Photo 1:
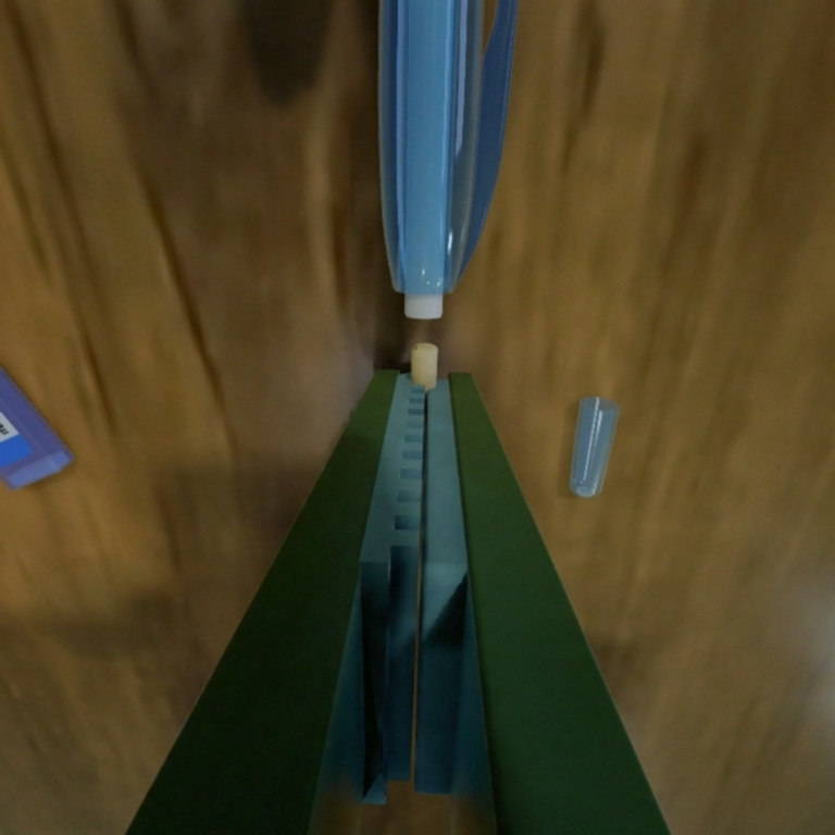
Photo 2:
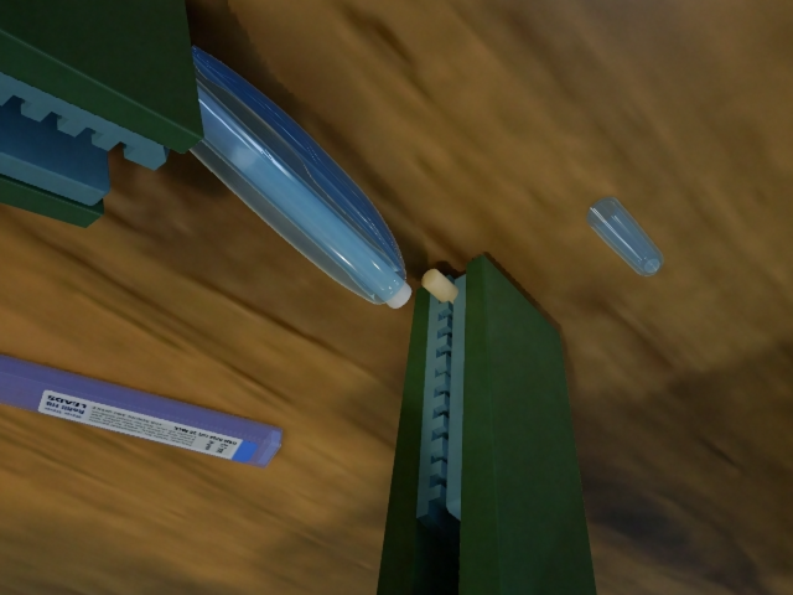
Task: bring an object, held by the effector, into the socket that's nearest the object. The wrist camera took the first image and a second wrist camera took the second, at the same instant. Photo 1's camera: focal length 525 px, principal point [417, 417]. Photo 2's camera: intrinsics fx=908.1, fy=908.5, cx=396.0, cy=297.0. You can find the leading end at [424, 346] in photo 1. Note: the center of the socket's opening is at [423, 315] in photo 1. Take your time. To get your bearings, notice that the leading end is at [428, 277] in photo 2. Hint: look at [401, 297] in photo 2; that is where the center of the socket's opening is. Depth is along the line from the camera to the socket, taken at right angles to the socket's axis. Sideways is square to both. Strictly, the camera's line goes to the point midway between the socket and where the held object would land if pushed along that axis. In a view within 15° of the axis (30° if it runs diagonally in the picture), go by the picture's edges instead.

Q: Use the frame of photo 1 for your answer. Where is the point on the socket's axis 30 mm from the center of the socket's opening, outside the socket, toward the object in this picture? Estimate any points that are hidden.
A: [418, 538]

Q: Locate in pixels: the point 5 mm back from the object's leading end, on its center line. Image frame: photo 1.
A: [423, 380]

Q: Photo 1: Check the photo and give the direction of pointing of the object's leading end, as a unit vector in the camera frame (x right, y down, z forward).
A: [0.03, -0.90, -0.44]

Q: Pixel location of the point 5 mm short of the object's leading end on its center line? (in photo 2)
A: [447, 293]

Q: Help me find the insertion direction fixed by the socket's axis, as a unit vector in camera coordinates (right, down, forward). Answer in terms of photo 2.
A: [-0.64, -0.58, -0.50]

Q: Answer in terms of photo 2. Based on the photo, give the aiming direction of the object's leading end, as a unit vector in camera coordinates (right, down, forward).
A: [-0.64, -0.52, -0.57]

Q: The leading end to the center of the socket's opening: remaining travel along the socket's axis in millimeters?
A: 6 mm

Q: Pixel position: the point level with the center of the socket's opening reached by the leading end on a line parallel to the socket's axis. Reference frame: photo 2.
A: [406, 255]

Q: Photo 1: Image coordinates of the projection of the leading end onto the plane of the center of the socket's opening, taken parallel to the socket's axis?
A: [425, 303]

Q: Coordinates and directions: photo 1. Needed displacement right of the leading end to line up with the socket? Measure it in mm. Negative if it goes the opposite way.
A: 0

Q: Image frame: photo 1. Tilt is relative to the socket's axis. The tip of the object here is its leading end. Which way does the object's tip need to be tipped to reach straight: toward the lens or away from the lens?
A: Away from the lens, by 5.7°.

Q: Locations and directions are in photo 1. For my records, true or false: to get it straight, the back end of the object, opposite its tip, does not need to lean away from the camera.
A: True

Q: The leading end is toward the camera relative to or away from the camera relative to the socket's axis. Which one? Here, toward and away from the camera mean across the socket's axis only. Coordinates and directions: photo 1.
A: away

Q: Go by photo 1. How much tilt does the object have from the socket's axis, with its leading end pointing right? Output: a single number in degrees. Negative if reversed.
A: +0.7
